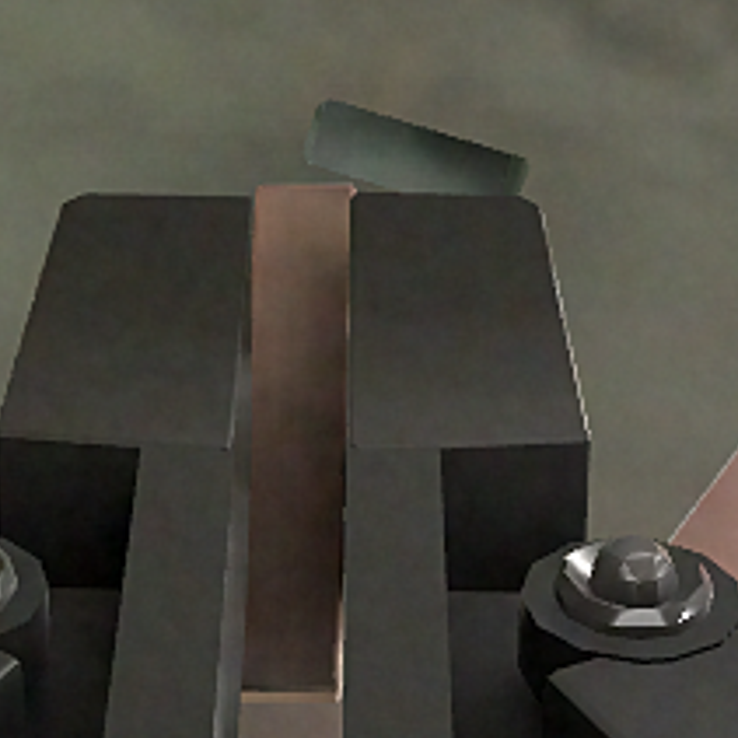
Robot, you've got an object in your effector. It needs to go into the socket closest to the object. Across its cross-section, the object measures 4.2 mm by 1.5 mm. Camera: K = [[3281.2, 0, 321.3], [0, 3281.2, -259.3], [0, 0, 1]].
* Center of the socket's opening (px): (414, 160)
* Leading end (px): (307, 191)
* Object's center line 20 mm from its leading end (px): (286, 657)
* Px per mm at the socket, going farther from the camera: 10.4
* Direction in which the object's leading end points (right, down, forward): [0.04, -0.81, 0.58]
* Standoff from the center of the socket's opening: 2.5 mm
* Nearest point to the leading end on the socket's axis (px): (400, 214)
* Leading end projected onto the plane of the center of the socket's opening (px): (322, 138)
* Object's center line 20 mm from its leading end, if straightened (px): (174, 646)
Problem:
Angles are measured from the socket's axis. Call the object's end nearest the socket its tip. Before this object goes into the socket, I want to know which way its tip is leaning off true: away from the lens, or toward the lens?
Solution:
Away from the lens
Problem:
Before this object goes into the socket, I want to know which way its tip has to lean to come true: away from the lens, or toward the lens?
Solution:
Toward the lens
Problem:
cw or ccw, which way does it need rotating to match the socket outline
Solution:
cw
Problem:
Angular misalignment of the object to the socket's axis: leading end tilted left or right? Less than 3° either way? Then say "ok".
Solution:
Left
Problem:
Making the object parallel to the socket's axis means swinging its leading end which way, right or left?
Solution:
Right
